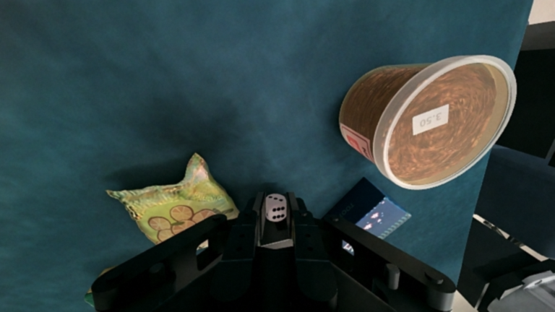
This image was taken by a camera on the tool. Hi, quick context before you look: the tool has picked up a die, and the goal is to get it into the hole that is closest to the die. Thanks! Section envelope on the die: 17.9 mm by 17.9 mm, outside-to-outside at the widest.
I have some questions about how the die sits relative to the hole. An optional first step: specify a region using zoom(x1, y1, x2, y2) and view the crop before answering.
zoom(240, 160, 340, 260)
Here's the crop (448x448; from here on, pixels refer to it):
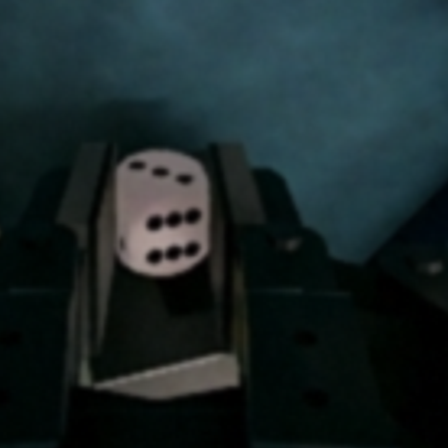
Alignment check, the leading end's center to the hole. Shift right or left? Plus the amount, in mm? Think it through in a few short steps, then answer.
Leading end at [159, 248], hole at [201, 272]
Gap along the axis ≈ 2.9 mm
Pushed straight in, it lands at [159, 258]
Its miss has a component of 41.7 px left
Scale that way ≈ 4.89 px/mm
Offset = 41.7 / 4.89 = 8.5 mm
Final answer: Right, 8.5 mm
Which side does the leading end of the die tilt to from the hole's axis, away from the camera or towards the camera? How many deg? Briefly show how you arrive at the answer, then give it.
If it were straight, the die would be seen about 45° from end-on
It's seen about 53° from end-on
Its tail end leans 53 - 45 = 8° away from the camera, so its leading end points towards the camera
Final answer: Towards, 8°
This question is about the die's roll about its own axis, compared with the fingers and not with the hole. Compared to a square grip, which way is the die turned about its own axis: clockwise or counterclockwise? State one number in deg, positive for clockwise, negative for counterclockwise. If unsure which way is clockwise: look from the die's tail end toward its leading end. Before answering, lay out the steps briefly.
Across its leading end, its midline runs from [117, 256] to [200, 240]
Square in the fingers, that would run from [116, 247] to [202, 248]
So it's rolled about 18° counterclockwise
Final answer: -18
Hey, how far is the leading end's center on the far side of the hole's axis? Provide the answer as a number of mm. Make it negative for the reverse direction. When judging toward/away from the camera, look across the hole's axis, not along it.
3.3
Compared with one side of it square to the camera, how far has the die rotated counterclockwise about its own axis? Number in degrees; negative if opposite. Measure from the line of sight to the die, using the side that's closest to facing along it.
17
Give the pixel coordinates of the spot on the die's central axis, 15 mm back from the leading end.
[160, 184]
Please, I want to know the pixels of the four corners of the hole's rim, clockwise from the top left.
[145, 247], [229, 230], [261, 298], [169, 319]
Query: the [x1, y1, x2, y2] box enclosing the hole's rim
[145, 230, 261, 319]
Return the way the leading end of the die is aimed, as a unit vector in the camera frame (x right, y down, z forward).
[-0.01, 0.95, 0.30]
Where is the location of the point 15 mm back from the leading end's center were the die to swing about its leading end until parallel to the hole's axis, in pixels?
[159, 191]
